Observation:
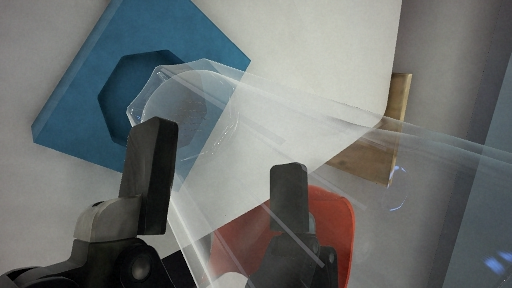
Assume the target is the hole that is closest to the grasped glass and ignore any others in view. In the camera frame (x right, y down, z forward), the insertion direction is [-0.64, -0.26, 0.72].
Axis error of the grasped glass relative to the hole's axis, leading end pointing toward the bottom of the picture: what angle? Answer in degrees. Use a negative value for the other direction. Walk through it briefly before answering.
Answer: Leading end at (188, 116)
50 mm back along its center line: (234, 157)
If it were straight, that would be at (238, 136)
The difference has a component of 20.8 px toward the bottom of the picture
At about 2.17 px/mm, that's 20.8 / 2.17 = 9.6 mm
Its tail end leans asin(9.6 / 50) = 11° that way, so its leading end points toward the top of the picture
Final answer: -11
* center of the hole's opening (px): (159, 105)
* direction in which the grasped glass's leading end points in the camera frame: [-0.59, -0.45, 0.67]
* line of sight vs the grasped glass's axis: 33°
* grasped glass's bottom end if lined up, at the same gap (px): (188, 117)
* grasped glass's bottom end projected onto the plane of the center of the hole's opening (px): (159, 105)
